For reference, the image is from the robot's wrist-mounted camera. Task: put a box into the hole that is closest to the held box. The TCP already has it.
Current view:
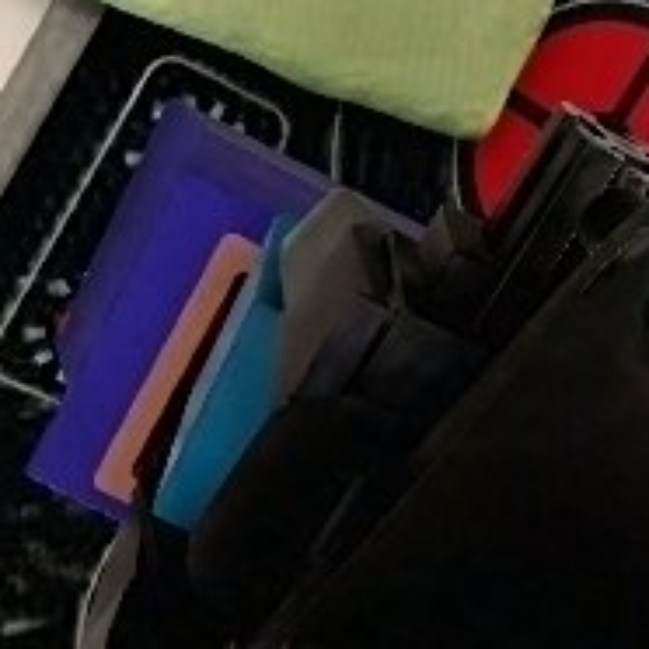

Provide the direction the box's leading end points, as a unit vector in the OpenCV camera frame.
[0.07, -0.35, 0.93]
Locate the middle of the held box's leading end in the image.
(338, 355)
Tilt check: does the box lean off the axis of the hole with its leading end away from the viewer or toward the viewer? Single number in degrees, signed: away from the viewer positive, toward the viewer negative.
-6
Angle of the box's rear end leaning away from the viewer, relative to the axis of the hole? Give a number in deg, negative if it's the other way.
+6
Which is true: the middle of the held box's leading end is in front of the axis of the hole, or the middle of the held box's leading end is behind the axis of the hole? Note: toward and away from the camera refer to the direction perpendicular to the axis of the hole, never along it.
In front
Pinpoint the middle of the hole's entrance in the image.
(294, 431)
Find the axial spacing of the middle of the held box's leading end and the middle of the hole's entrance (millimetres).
4.9 mm
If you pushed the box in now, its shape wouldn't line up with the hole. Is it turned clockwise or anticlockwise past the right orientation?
It's turned anticlockwise past it.
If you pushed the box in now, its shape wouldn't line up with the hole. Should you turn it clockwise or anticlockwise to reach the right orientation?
Turn it clockwise.
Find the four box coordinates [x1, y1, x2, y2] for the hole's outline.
[127, 268, 466, 583]
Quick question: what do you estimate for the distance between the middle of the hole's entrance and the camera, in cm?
17.2 cm
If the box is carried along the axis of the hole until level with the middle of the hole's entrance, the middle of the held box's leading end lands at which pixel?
(338, 342)
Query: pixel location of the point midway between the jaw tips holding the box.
(321, 382)
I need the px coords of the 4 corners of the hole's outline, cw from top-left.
(240, 268), (466, 386), (345, 583), (127, 474)
